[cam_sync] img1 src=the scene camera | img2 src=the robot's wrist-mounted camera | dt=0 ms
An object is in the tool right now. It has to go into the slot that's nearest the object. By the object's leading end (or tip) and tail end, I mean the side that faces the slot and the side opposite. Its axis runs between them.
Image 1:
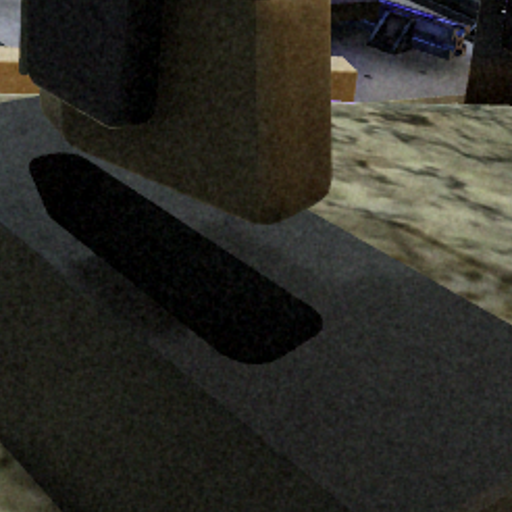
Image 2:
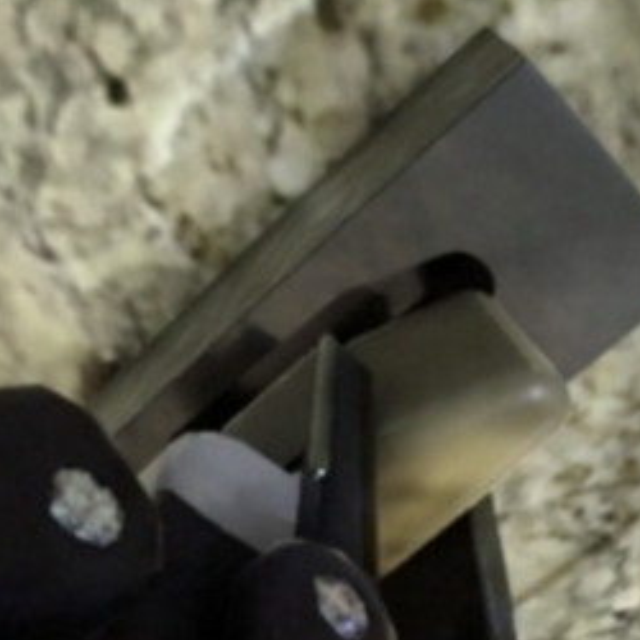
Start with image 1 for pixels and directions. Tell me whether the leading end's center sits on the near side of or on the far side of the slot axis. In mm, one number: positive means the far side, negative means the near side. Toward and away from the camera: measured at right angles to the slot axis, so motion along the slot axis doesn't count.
0.6
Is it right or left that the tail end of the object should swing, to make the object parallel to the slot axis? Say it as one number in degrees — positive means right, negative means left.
7
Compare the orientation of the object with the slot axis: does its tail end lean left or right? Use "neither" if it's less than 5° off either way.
Left
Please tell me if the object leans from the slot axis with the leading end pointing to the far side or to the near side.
Near side
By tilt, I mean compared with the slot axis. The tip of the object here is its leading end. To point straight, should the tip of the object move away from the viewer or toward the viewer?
away
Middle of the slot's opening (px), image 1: [142, 240]
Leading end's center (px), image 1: [154, 162]
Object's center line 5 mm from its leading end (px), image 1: [153, 125]
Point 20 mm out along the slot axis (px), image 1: [155, 97]
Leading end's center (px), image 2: [323, 422]
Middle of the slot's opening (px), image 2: [320, 375]
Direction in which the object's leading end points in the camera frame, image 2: [-0.09, -0.33, 0.94]
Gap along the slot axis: 10.9 mm
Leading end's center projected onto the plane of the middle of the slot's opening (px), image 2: [324, 378]
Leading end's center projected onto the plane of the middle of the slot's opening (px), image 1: [146, 238]
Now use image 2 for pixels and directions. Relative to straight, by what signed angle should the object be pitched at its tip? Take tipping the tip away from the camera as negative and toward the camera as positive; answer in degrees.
+7°
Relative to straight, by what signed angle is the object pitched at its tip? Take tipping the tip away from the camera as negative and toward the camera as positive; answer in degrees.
-7°
